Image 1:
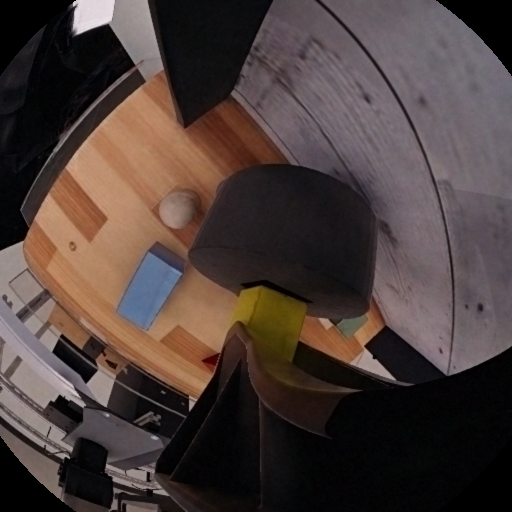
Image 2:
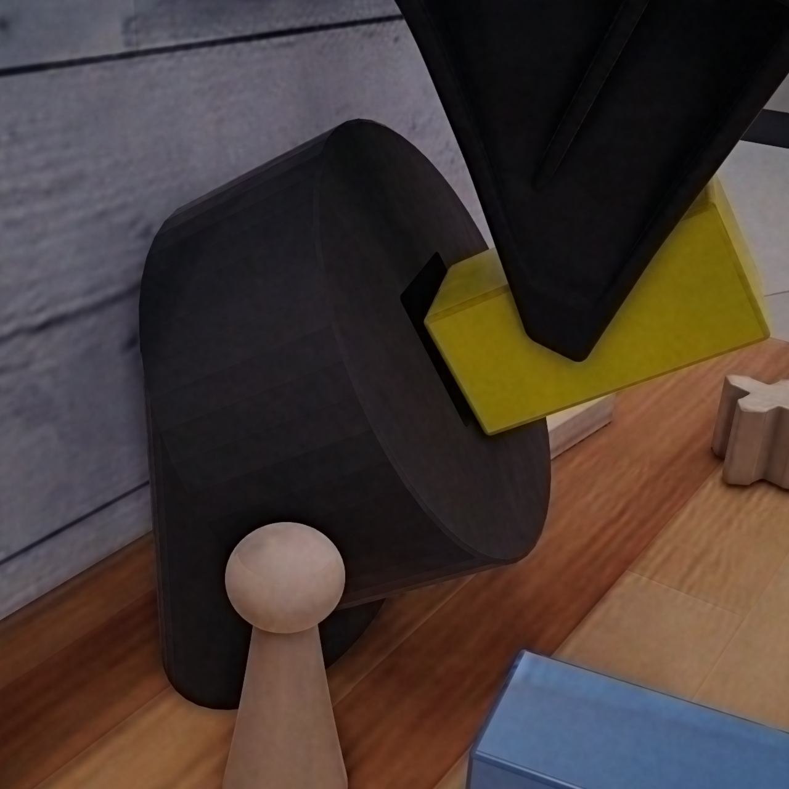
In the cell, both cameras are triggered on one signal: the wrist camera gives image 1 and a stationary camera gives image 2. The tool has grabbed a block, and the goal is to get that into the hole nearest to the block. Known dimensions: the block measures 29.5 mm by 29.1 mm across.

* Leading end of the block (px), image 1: [273, 296]
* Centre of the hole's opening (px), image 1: [274, 293]
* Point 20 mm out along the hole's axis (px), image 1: [263, 329]
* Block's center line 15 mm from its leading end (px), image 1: [265, 322]
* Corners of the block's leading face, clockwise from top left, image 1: [241, 289], [261, 284], [309, 303], [282, 305]
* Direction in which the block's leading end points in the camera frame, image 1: [0.30, -0.89, 0.35]
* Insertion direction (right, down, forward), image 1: [0.32, -0.88, 0.35]
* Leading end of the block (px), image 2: [466, 349]
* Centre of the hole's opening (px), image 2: [451, 336]
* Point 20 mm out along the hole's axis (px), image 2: [536, 303]
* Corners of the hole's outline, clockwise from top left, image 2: [437, 249], [496, 369], [466, 429], [398, 297]
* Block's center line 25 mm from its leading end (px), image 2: [572, 308]
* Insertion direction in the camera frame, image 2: [-0.85, 0.31, 0.43]
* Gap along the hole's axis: 1 mm
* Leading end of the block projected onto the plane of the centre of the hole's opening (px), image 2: [463, 350]
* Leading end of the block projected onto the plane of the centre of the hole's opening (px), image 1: [273, 295]
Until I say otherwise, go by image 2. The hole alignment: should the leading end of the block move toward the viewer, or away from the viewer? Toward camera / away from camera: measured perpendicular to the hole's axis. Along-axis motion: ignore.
Toward
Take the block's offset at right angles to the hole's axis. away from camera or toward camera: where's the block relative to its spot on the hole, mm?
away from camera, 3 mm
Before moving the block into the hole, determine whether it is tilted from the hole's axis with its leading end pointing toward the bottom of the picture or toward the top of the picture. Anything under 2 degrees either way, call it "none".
none
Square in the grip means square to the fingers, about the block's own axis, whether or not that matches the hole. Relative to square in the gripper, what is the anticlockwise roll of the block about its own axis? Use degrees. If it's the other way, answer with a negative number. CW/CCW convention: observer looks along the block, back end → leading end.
0.5
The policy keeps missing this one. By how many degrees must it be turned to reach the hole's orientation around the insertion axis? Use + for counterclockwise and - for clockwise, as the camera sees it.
-4.8°
